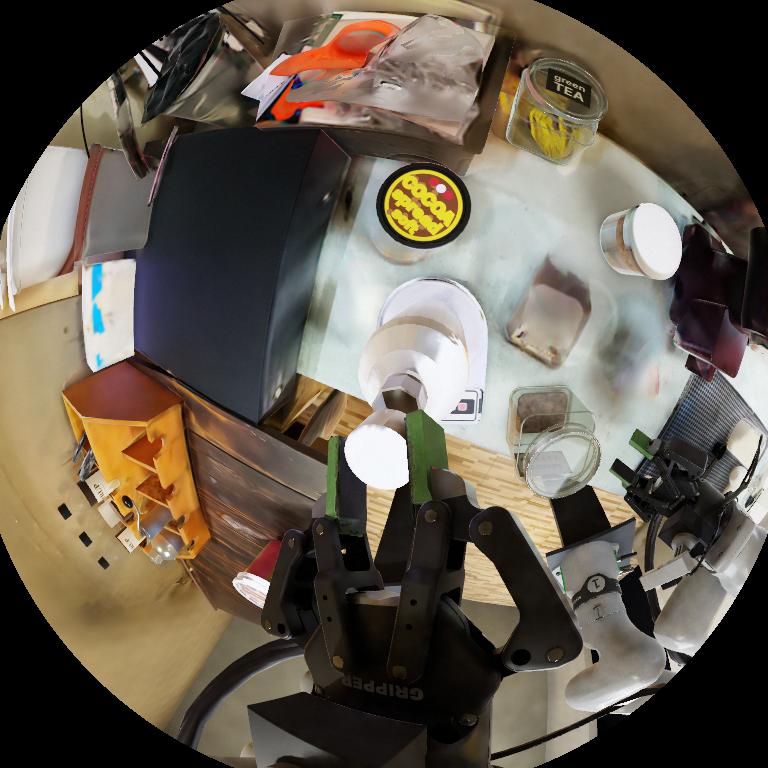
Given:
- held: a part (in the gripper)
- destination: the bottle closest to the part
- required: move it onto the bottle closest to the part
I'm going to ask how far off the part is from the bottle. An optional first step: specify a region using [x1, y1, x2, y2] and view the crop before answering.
[340, 380, 460, 500]
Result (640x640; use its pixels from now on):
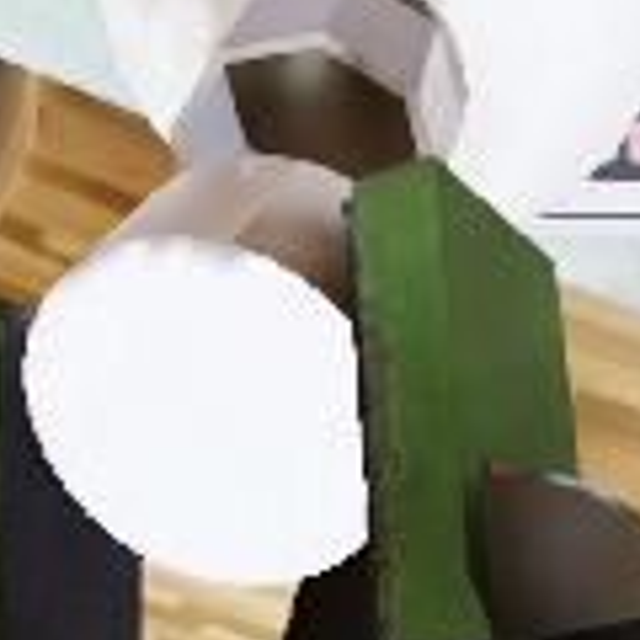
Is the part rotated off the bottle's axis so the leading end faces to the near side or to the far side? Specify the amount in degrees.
2° to the far side
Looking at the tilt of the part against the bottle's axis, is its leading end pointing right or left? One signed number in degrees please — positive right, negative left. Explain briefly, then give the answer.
Leading end at (279, 322)
20 mm back along its center line: (196, 430)
If it were straight, that would be at (230, 453)
The difference has a component of 39.6 px left
At about 12.39 px/mm, that's 39.6 / 12.39 = 3.2 mm
Its back end leans asin(3.2 / 20) = 9° that way, so its leading end points right
=> 9
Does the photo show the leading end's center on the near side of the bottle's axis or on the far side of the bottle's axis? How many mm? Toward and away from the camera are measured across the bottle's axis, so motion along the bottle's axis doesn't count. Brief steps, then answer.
Leading end at (279, 322), bottle at (303, 161)
Gap along the axis ≈ 15.2 mm
Pushed straight on, it lands at (309, 241)
Its miss has a component of 72.6 px to the far side
Scale that way ≈ 8.72 px/mm
Offset = 72.6 / 8.72 = 8.3 mm
=> 8.3 mm to the far side
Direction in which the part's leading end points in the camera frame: [0.36, -0.27, 0.89]
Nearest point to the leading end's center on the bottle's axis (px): (272, 237)
